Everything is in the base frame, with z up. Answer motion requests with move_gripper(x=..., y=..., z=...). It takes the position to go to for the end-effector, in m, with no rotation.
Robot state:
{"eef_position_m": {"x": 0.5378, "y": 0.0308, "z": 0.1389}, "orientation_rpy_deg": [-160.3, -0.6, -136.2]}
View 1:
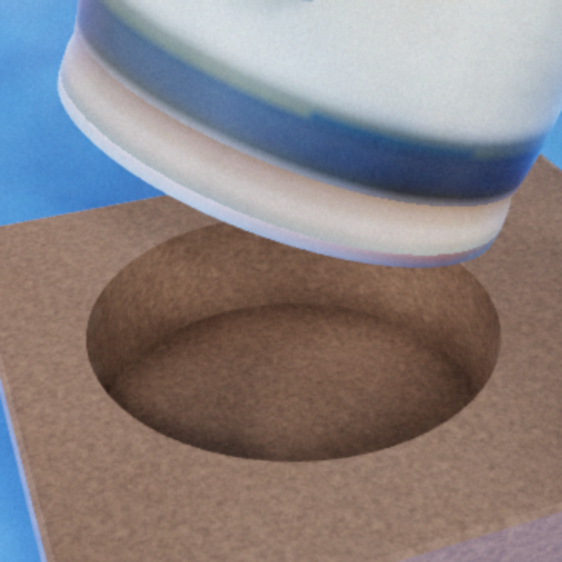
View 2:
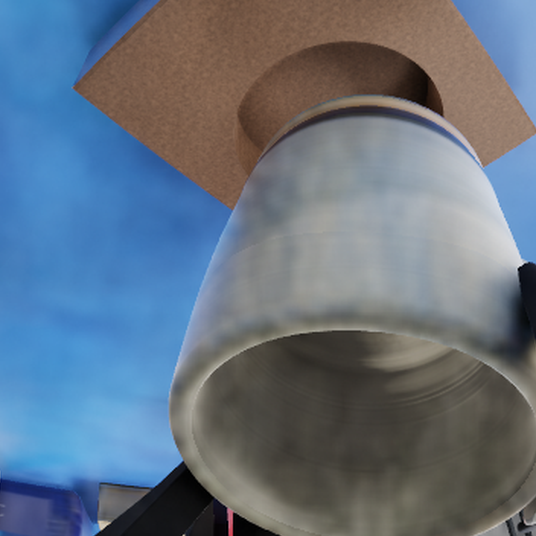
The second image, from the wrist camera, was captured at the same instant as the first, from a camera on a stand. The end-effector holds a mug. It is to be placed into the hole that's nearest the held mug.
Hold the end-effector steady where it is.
move_gripper(x=0.5378, y=0.0308, z=0.1389)

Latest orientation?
[-160.3, -0.6, -136.2]

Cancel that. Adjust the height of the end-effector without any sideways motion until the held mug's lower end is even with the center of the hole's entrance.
move_gripper(x=0.5378, y=0.0308, z=0.0980)
